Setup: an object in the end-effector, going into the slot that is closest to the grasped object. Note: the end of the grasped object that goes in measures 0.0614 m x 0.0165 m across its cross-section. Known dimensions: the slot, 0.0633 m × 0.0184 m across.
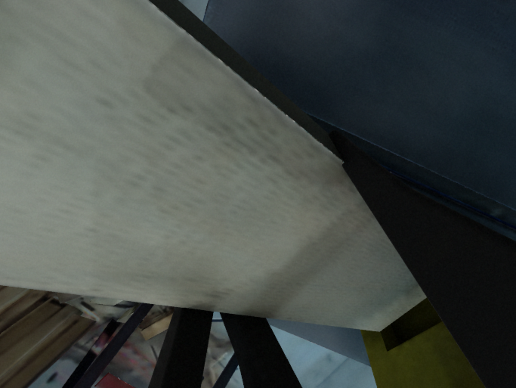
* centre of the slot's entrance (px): (426, 304)
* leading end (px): (414, 284)
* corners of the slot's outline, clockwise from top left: (373, 313), (465, 257), (491, 294), (387, 351)
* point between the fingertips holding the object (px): (271, 200)
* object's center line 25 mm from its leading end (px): (394, 275)
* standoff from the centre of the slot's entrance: 5 mm
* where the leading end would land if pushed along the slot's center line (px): (418, 286)
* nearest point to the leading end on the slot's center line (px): (422, 303)
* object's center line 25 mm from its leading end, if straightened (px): (393, 274)

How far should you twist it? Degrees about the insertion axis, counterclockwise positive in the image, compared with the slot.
-5

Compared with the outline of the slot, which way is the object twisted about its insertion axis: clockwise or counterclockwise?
It's twisted counterclockwise.

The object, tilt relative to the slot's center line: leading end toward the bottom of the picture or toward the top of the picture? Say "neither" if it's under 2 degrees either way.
neither

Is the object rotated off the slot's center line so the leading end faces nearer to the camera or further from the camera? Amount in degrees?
1 degree further

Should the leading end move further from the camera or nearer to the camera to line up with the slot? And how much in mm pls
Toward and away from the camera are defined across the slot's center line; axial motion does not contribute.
6 mm nearer

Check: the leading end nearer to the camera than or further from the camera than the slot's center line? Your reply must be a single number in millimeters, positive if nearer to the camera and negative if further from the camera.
-6
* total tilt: 1 degree
